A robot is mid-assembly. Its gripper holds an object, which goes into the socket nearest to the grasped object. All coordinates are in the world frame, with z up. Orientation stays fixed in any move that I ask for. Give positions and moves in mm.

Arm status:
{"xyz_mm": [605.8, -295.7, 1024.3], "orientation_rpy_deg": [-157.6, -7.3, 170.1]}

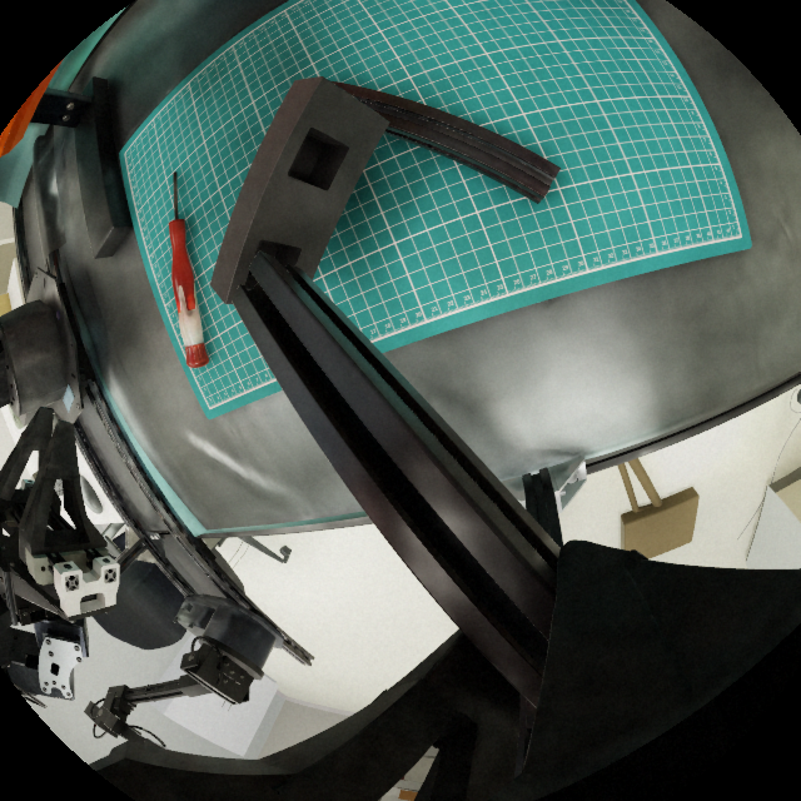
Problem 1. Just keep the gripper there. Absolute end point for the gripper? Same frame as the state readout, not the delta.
[605.8, -295.7, 1024.3]
